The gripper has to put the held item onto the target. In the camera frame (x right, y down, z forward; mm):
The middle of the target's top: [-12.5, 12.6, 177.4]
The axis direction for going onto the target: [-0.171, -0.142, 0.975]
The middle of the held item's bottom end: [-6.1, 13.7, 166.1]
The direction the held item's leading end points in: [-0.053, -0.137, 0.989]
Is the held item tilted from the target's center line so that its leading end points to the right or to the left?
Right
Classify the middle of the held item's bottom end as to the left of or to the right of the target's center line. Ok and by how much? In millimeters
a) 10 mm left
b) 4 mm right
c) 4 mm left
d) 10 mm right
b
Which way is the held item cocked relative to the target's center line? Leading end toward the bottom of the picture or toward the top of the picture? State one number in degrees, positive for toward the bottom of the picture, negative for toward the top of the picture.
0
